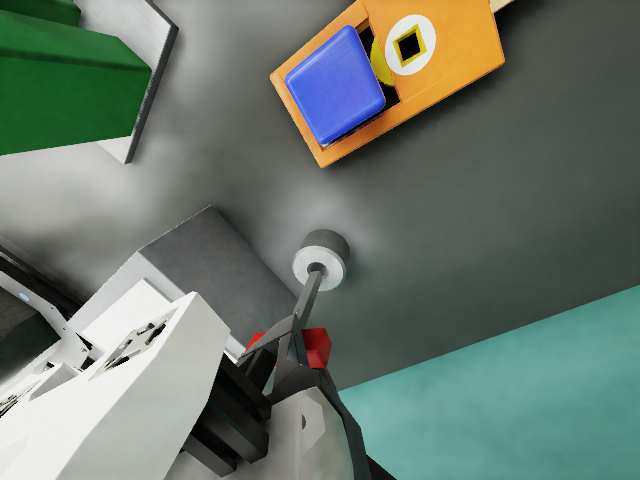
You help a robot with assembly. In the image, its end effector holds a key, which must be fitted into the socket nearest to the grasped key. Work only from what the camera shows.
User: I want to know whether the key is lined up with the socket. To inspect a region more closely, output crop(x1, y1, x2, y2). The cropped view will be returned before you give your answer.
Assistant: crop(270, 240, 370, 340)
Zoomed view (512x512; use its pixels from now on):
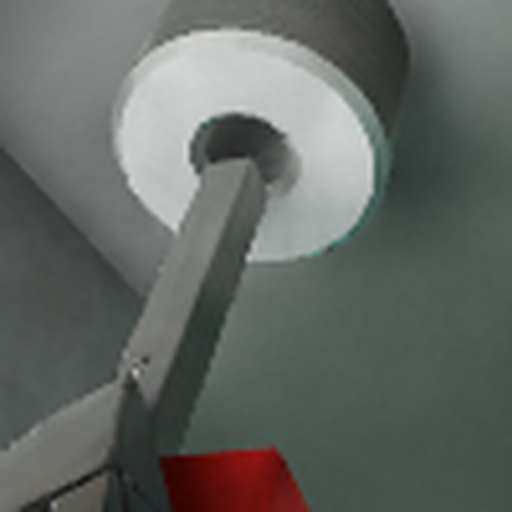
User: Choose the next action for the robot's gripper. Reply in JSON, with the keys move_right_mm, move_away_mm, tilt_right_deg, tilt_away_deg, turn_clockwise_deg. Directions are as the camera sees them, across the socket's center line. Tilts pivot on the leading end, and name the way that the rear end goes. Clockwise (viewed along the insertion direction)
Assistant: {"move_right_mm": -0.2, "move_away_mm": 0.0, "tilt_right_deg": 1, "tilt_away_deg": 0, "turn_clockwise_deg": 0}
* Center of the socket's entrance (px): (244, 159)
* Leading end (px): (238, 179)
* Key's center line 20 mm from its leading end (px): (203, 267)
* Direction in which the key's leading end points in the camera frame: [0.23, -0.48, 0.85]
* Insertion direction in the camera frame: [0.22, -0.49, 0.84]
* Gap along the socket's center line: 5.0 mm
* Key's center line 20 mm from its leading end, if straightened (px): (205, 269)
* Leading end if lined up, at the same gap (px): (237, 179)
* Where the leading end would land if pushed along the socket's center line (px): (245, 159)
